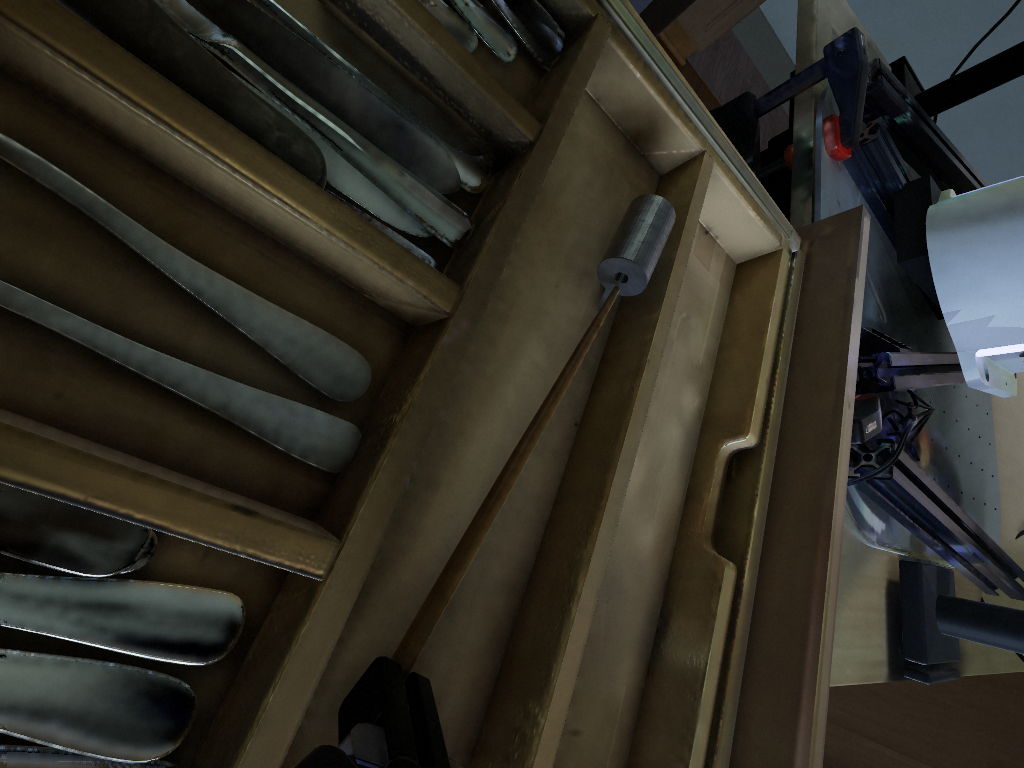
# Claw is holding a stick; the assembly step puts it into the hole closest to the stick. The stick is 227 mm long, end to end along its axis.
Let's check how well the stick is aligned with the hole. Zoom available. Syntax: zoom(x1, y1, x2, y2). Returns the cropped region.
zoom(540, 260, 640, 360)
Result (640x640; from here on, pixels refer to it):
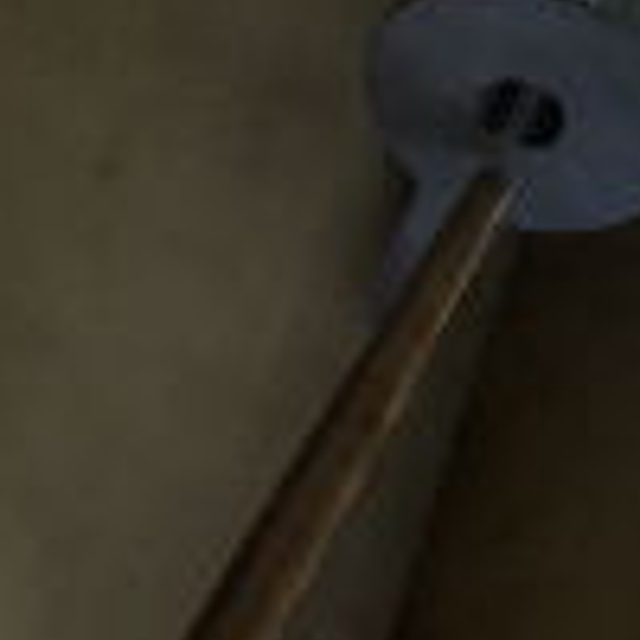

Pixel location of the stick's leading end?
(495, 176)

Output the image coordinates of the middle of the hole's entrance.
(520, 114)

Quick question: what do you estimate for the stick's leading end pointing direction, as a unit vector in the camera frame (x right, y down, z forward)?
[0.48, -0.77, 0.42]

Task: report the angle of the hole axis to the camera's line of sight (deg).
48

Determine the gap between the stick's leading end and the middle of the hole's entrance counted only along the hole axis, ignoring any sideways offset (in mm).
3.3

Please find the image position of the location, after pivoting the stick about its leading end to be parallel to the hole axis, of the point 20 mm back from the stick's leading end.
(404, 367)

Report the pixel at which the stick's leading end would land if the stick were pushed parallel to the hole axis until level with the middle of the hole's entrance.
(509, 146)

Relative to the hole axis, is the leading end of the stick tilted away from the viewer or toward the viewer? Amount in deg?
1° away

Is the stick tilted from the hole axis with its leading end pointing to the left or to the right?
Right

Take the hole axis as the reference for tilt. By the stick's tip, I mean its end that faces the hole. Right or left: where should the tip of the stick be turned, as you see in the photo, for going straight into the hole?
left

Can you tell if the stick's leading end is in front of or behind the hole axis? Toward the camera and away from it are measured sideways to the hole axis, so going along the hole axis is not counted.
Behind

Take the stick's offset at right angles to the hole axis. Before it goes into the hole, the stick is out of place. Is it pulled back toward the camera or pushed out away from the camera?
Pushed out
